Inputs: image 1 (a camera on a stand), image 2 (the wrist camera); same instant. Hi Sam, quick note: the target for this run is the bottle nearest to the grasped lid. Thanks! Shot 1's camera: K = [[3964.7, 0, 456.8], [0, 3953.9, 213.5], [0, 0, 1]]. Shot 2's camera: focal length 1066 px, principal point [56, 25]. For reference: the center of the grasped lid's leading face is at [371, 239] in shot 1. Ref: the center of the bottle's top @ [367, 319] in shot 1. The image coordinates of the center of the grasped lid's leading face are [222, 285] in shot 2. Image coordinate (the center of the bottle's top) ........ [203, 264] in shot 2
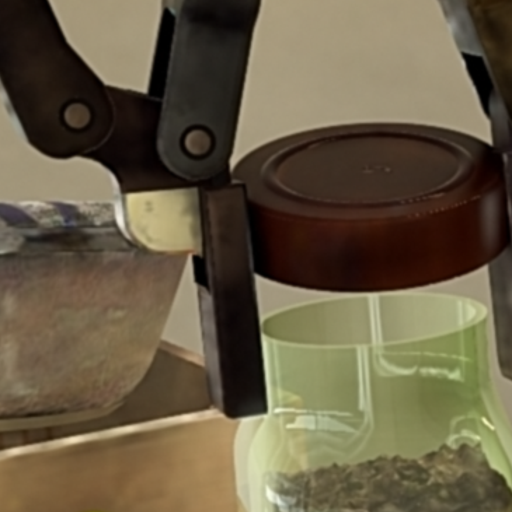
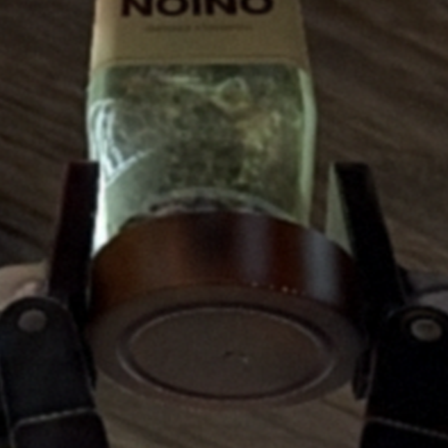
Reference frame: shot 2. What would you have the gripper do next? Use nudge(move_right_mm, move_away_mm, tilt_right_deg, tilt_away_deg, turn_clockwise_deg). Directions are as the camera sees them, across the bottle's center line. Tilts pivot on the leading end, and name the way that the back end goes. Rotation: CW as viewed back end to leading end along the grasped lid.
nudge(-3.1, 7.8, 1, -10, 0)
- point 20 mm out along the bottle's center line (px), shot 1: [358, 197]
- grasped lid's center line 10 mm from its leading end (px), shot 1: [368, 181]
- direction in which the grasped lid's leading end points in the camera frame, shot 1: [0.04, 0.93, 0.37]
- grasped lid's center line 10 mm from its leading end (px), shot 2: [223, 342]
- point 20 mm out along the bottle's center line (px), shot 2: [206, 359]
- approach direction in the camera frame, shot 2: [0.09, -0.59, 0.80]
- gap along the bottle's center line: 11 mm
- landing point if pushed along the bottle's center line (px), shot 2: [219, 234]
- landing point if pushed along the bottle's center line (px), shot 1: [376, 307]
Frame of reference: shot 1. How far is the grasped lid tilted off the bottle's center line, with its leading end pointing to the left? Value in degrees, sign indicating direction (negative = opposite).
1
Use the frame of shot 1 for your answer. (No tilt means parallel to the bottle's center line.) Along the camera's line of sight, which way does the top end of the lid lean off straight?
Toward the camera
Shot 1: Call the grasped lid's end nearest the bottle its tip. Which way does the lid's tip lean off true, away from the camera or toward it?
Away
